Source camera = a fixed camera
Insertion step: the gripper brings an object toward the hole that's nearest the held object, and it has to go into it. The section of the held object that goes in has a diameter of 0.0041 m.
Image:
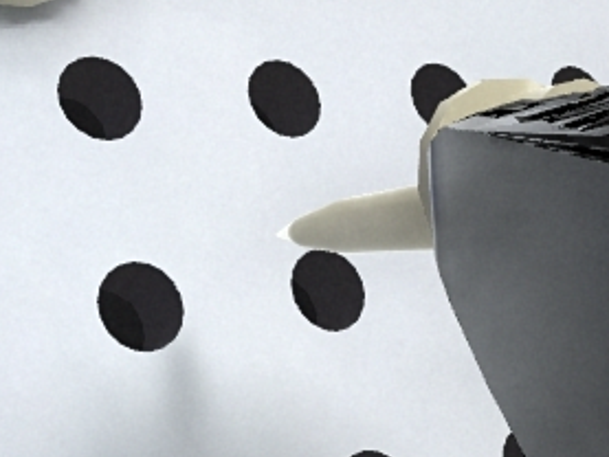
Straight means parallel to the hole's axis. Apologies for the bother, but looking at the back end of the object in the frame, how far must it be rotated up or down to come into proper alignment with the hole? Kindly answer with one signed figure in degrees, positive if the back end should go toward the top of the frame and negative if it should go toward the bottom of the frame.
+14°
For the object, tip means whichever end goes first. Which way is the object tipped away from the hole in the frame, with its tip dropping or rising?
rising
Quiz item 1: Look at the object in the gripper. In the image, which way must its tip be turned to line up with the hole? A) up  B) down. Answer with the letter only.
B
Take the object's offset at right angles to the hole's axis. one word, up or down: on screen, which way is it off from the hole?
up
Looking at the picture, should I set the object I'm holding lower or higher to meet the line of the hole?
lower
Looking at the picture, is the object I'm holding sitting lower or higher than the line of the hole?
higher
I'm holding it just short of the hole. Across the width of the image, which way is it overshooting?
To the right.
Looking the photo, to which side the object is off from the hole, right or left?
Right
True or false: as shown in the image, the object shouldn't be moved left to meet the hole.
False
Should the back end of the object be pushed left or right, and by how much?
Left, 8°
